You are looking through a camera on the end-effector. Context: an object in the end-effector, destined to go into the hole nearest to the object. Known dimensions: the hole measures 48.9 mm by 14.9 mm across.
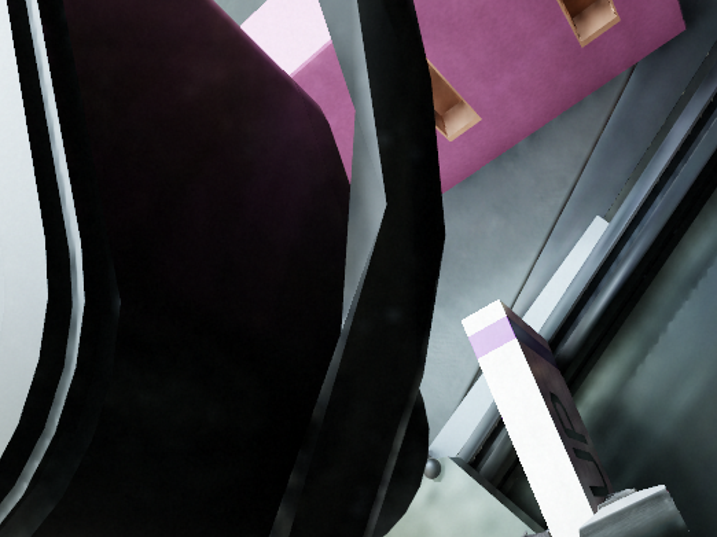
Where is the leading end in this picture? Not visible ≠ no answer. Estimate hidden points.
x=508, y=331

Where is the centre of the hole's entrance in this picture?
x=425, y=89

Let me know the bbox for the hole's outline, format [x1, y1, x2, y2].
[363, 28, 477, 137]

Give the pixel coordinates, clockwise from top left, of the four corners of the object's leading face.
x=460, y=320, x=499, y=298, x=546, y=339, x=515, y=356

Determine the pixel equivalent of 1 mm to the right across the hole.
2.7

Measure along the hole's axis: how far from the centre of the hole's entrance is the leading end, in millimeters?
98.2 mm

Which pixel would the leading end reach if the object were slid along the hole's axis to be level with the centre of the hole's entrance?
x=431, y=105

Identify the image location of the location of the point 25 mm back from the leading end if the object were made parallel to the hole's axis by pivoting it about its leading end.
x=530, y=395

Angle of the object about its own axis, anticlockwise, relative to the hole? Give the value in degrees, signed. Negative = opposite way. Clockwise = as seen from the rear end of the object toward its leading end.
-8

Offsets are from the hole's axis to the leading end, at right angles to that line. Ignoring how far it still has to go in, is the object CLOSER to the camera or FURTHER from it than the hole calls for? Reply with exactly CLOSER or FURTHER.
FURTHER

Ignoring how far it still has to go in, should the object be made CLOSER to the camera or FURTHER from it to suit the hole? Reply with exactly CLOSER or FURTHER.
CLOSER

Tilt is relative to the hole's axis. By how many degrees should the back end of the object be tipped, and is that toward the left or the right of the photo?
5°, toward the left.

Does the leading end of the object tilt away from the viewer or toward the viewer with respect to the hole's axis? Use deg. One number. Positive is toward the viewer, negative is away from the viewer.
1
